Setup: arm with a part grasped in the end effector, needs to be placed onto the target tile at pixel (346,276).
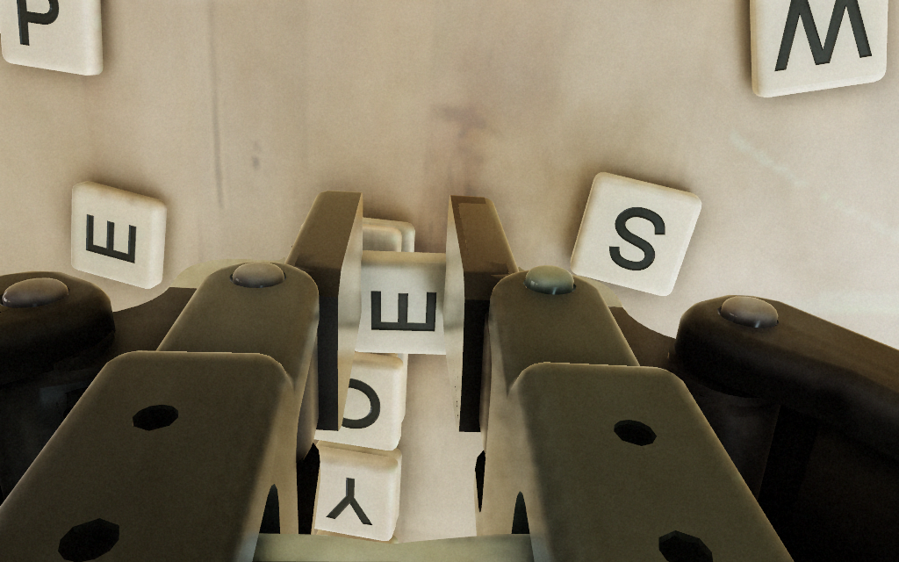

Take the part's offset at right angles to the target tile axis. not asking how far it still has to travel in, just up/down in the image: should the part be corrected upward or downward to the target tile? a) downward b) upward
b

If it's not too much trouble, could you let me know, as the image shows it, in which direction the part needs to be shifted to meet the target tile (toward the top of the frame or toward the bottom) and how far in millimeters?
Toward the top of the frame, 1.4 mm

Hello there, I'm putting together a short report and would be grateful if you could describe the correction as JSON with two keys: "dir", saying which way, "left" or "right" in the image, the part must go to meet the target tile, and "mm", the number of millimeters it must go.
{"dir": "left", "mm": 12.8}

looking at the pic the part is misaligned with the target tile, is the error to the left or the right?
to the right

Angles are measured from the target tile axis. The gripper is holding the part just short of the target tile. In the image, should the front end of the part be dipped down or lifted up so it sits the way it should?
down

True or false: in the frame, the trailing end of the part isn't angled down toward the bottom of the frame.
False

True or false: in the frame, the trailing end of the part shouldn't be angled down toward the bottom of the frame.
True

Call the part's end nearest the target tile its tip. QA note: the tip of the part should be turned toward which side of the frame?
Right

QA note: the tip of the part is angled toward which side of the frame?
Left
